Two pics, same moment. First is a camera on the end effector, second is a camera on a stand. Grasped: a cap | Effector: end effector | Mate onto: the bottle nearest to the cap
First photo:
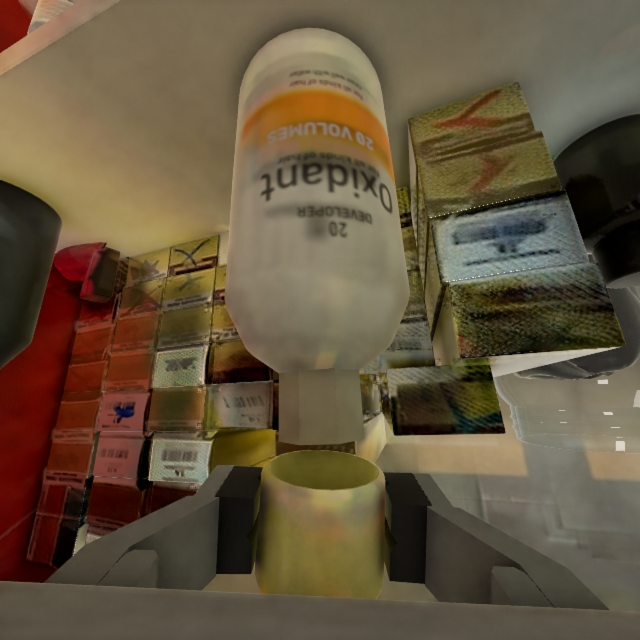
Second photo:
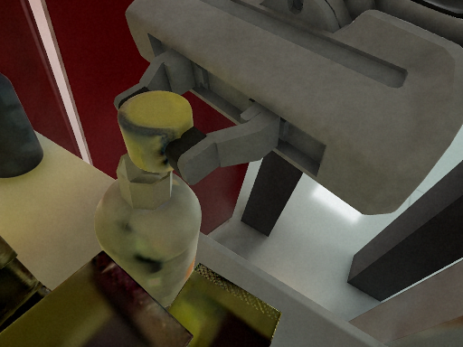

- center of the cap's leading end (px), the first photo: (323, 466)
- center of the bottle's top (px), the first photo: (322, 437)
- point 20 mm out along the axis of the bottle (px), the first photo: (325, 508)
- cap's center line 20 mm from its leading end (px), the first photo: (320, 546)
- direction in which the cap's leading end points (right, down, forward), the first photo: [0.04, -0.98, 0.18]
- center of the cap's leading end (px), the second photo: (163, 149)
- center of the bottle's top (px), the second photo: (145, 165)
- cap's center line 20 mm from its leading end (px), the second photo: (156, 118)
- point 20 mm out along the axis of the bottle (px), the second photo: (142, 136)
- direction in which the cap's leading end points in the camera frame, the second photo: [-0.04, 0.65, 0.76]
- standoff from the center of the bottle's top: 5.9 mm
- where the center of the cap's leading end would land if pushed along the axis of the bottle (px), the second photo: (163, 157)
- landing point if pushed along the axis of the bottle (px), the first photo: (322, 443)
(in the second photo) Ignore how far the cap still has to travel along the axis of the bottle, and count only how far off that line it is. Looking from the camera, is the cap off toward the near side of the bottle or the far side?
Far side
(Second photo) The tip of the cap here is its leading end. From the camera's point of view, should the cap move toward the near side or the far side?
Toward the near side.
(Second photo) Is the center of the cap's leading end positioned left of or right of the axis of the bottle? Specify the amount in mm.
right, 9.3 mm
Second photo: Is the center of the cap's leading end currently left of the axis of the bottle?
no
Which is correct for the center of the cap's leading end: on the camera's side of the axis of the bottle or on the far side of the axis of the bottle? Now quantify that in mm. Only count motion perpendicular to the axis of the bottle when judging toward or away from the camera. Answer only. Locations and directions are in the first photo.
camera's side, 10.8 mm
